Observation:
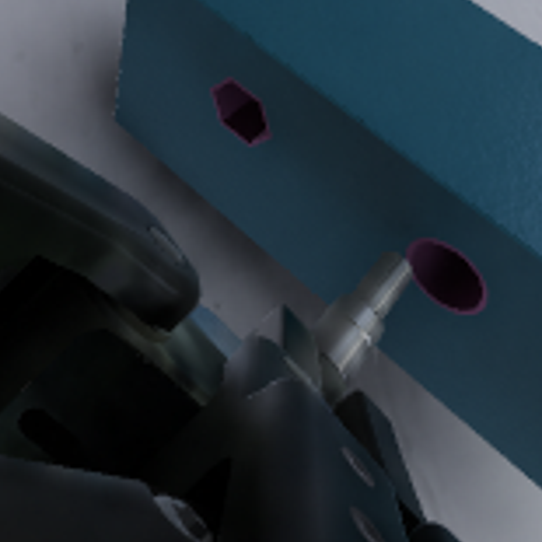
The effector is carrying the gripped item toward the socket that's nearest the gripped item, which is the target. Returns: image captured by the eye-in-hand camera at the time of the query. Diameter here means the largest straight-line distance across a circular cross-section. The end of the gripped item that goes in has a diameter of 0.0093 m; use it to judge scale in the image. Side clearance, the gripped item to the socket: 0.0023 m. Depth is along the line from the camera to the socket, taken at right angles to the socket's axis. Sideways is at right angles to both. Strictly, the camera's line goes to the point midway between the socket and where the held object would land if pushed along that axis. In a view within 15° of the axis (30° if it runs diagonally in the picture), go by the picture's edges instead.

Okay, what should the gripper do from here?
Swing the gripped item's back end 3° to the left and 4° nearer to the camera, pivoting on its leading end. Shift the gripped item 7 mm to the right and 2 mm further from the camera. Then guide it straight in.
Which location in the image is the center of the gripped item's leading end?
[398, 264]
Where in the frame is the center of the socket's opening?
[445, 276]
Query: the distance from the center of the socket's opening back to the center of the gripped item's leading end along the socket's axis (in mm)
6
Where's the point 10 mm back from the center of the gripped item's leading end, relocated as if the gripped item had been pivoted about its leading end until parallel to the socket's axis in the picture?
[363, 305]
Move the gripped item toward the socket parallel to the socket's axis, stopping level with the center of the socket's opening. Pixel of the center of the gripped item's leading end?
[417, 241]
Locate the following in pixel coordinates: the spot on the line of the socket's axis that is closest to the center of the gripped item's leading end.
[427, 300]
